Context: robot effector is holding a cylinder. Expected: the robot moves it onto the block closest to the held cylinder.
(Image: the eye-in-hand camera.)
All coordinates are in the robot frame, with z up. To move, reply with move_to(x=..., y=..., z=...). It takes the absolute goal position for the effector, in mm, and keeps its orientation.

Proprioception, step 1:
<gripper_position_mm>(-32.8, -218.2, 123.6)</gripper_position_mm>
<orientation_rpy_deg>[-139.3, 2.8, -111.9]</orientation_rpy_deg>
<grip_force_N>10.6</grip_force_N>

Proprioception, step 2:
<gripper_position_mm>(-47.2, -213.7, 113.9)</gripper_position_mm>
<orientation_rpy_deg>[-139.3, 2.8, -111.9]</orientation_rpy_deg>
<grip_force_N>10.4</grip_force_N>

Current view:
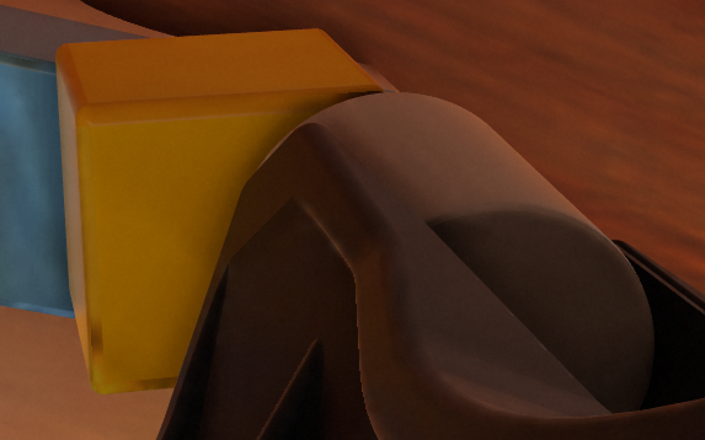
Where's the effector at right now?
(-47.2, -213.7, 113.9)

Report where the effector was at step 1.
(-32.8, -218.2, 123.6)
